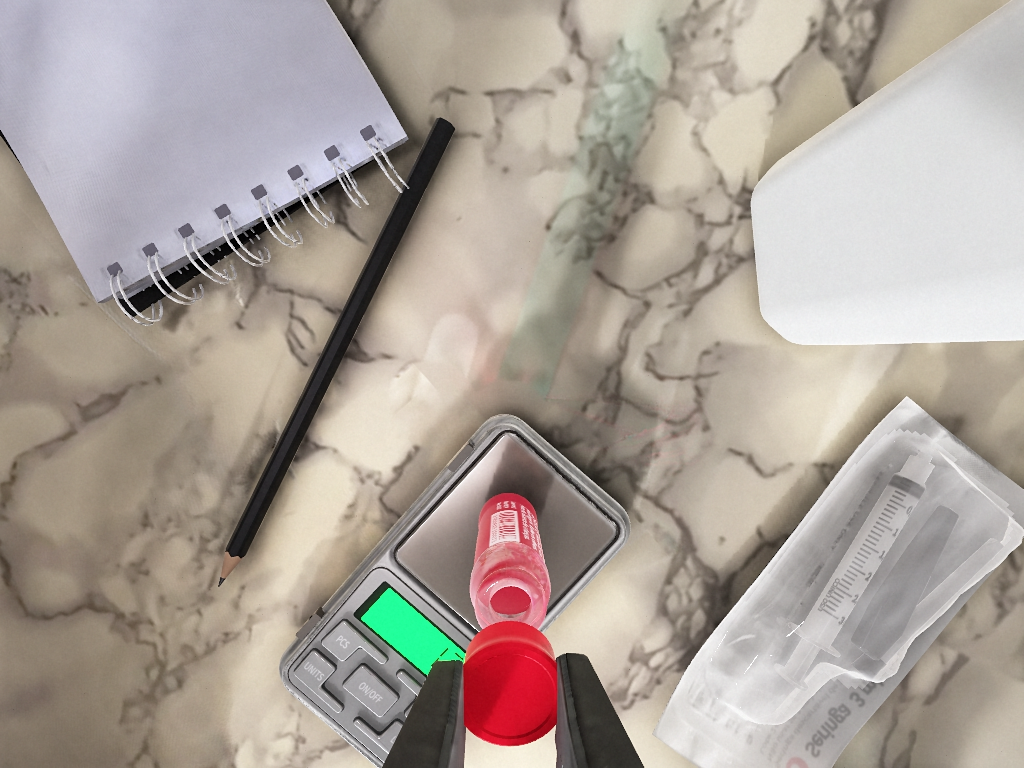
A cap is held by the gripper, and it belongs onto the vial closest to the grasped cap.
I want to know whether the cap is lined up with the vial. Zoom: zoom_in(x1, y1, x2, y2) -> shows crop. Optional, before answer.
zoom_in(350, 480, 580, 710)
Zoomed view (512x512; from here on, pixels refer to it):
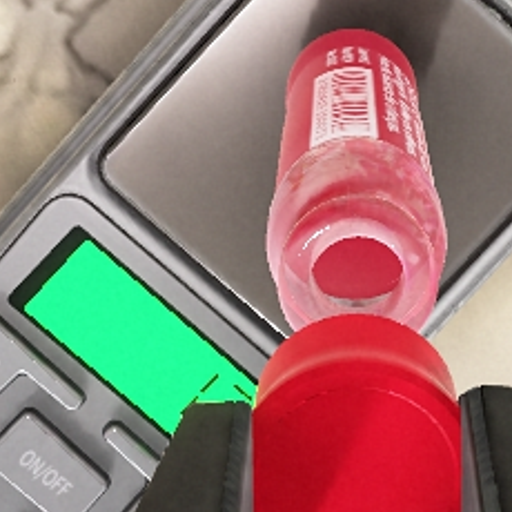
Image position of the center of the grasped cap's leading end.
(355, 405)
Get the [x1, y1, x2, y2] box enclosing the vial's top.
[277, 207, 438, 364]
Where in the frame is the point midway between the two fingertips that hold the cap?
(356, 445)
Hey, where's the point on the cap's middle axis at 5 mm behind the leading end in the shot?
(356, 446)
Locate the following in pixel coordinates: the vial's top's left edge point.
(276, 288)
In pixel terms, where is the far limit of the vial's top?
(360, 364)
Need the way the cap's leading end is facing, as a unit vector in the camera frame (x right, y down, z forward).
[-0.01, -0.12, 0.99]
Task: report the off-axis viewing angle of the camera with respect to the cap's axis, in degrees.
34
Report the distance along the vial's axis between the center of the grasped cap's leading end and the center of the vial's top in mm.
20.7 mm
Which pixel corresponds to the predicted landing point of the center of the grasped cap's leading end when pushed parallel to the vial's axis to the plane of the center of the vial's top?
(352, 284)
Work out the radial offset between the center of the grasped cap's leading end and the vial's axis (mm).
0.5
